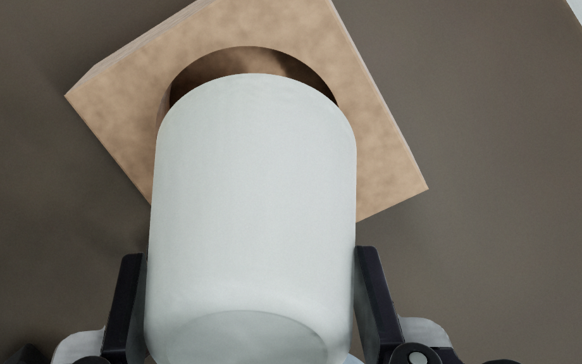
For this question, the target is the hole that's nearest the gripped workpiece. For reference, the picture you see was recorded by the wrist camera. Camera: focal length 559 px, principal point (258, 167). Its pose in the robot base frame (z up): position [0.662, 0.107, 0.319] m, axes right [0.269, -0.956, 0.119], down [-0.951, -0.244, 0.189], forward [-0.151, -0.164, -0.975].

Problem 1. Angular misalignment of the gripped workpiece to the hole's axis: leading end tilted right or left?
Left

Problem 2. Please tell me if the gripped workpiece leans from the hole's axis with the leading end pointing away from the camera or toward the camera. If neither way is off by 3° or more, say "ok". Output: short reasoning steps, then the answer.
Leading end at (256, 157)
50 mm back along its center line: (251, 261)
If it were straight, that would be at (249, 231)
The difference has a component of 32.2 px away from the camera
At about 2.65 px/mm, that's 32.2 / 2.65 = 12.2 mm
Its tail end leans asin(12.2 / 50) = 14° that way, so its leading end points toward the camera
Final answer: Toward

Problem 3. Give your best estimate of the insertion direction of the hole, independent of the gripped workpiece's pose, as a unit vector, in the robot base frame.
[0.31, -0.07, -0.95]

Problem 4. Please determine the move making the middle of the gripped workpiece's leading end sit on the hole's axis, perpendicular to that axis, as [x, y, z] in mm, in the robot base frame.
[-4.1, 2.8, -1.5]

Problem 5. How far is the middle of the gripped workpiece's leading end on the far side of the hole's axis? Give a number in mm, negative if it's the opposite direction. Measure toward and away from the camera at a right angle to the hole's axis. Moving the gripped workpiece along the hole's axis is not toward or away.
-3.7

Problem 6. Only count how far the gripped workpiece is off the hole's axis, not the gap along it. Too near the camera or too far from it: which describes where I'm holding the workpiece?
Too near the camera.

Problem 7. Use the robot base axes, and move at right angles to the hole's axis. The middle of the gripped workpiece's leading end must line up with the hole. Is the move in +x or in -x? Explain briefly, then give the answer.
Move right ≈ -3.6 mm, along [0.16, -0.98, 0.12]
Move away from the camera ≈ 3.7 mm, along [-0.94, -0.19, -0.30]
x: -3.6 × 0.16 + 3.7 × -0.94 = -4.1 mm
Final answer: -x

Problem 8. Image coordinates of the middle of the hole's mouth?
(249, 138)

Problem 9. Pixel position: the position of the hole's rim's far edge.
(240, 217)

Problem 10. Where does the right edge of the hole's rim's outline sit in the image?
(342, 148)

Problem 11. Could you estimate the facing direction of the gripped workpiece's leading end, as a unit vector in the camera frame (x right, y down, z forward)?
[0.03, -0.66, 0.75]

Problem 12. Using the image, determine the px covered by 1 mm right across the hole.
2.4

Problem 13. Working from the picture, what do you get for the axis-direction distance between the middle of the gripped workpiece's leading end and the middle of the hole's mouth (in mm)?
24.8 mm

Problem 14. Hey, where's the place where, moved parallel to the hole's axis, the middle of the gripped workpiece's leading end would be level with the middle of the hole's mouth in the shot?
(258, 131)
